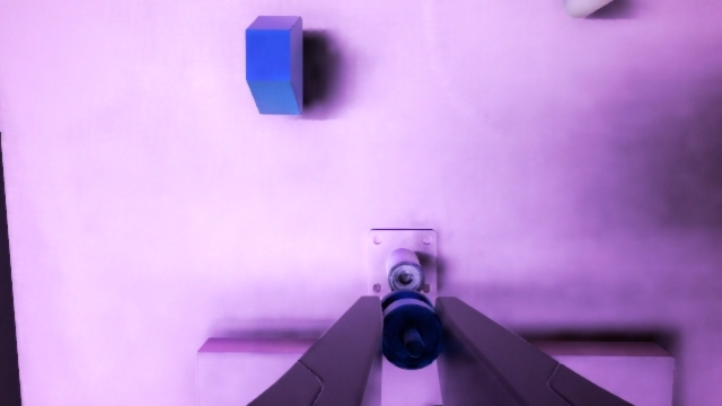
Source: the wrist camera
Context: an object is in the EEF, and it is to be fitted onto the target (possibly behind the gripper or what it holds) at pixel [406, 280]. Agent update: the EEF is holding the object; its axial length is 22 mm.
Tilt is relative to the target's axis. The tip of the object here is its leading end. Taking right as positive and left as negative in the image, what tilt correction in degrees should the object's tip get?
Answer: 2.5°
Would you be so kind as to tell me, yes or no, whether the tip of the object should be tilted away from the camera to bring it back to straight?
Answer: No
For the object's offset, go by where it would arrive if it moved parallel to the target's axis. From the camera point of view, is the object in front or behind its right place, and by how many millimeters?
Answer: Behind, 7.9 mm
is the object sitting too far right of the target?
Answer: no
